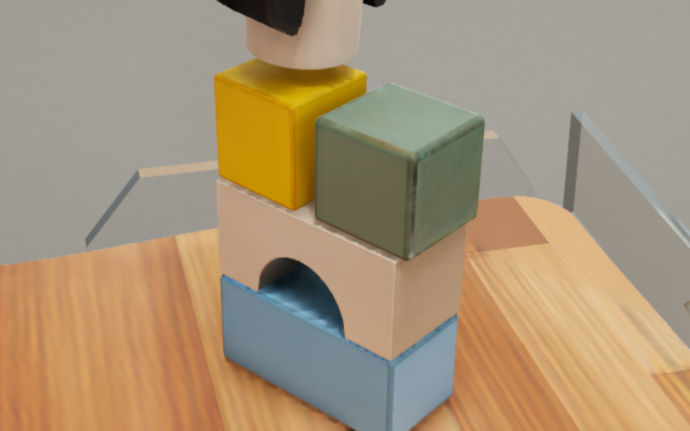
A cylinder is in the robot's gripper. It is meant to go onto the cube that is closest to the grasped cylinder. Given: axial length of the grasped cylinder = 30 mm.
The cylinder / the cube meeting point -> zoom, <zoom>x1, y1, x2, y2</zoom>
<zoom>140, 0, 490, 350</zoom>
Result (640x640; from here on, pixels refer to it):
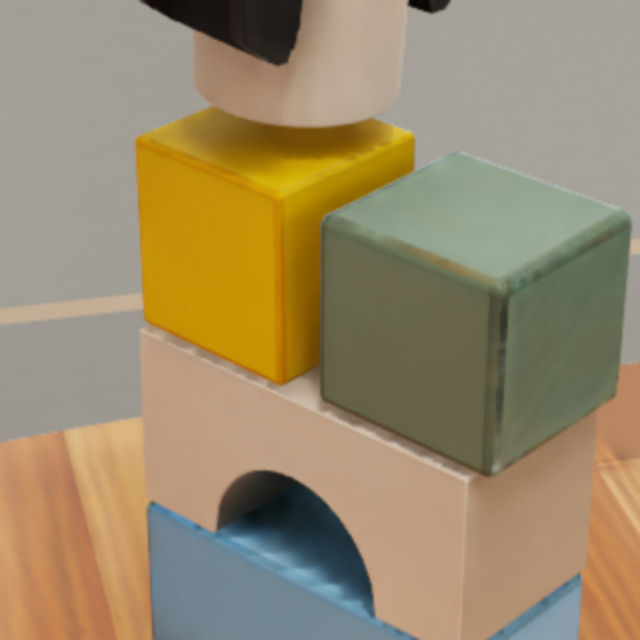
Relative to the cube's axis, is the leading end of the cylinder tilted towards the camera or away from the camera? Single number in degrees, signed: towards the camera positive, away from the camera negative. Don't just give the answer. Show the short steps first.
Leading end at [296, 85]
10 mm back along its center line: [300, 17]
If it were straight, that would be at [296, 16]
The difference has a component of 0.7 px towards the camera
At about 2.59 px/mm, that's 0.7 / 2.59 = 0.3 mm
Its back end leans asin(0.3 / 10) = 2° that way, so its leading end points away from the camera
So: -2
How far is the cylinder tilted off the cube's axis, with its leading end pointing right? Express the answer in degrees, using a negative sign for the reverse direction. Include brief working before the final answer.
Leading end at [296, 85]
10 mm back along its center line: [300, 17]
If it were straight, that would be at [296, 16]
The difference has a component of 4.5 px right
At about 7.39 px/mm, that's 4.5 / 7.39 = 0.6 mm
Its back end leans asin(0.6 / 10) = 3° that way, so its leading end points left
So: -3
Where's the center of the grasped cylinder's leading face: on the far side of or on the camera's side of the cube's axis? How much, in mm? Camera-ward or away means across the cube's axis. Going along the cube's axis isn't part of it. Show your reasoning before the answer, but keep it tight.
Leading end at [296, 85], cube at [275, 132]
Gap along the axis ≈ 5.7 mm
Pushed straight on, it lands at [296, 123]
Its miss has a component of 8.8 px away from the camera
Scale that way ≈ 2.85 px/mm
Offset = 8.8 / 2.85 = 3.1 mm
So: 3.1 mm to the far side
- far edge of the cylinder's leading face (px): [295, 44]
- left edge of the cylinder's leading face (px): [192, 79]
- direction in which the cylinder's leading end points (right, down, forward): [-0.08, 0.85, 0.52]
